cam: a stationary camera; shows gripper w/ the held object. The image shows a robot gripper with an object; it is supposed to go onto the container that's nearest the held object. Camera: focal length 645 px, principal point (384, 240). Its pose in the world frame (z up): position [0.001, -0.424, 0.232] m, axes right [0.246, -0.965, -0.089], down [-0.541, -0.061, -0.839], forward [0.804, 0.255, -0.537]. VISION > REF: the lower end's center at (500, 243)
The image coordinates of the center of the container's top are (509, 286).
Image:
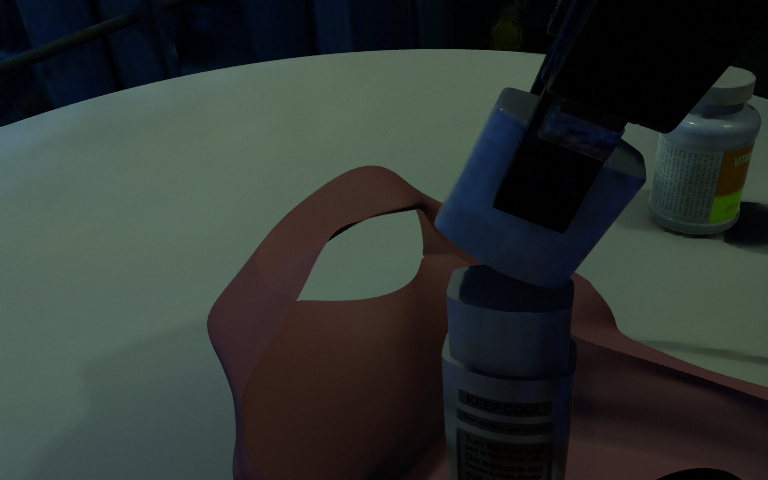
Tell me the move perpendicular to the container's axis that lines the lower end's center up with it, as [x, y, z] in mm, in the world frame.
[-5.1, -3.6, 0.0]
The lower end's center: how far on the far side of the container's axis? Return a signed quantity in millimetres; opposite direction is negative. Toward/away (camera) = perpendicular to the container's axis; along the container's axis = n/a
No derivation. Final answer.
5.3
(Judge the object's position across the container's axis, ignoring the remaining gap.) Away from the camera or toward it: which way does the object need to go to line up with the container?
toward
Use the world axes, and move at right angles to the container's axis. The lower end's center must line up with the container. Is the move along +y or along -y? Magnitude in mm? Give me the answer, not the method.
3.6 mm -y
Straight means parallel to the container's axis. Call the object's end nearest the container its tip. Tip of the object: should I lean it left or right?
Right.
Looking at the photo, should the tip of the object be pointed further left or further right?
It should be pointed further right.
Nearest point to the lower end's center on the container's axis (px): (510, 253)
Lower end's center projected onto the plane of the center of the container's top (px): (500, 277)
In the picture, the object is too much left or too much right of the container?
Too much left
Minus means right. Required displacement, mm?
-3.1 mm
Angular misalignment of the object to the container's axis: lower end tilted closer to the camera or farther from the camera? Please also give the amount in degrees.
2.4° farther
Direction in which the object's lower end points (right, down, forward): [-0.36, 0.72, 0.59]
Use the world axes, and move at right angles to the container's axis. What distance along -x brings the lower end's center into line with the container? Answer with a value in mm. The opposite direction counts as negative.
5.1
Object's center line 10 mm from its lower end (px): (515, 220)
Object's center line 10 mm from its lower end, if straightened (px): (501, 217)
